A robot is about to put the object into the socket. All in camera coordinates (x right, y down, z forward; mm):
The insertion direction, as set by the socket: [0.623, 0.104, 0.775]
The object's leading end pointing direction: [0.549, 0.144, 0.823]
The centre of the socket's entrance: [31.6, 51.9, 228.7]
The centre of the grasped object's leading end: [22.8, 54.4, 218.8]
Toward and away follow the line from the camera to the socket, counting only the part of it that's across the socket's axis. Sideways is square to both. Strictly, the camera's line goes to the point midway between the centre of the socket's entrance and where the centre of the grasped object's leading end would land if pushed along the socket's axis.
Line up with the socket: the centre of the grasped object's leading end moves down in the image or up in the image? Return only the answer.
Up

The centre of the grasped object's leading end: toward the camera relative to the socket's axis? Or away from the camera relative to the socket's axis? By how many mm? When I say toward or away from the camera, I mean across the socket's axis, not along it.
Away, 1.7 mm

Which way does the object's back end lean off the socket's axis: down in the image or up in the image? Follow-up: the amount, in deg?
Up, 1 deg

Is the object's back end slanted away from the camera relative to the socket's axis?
No
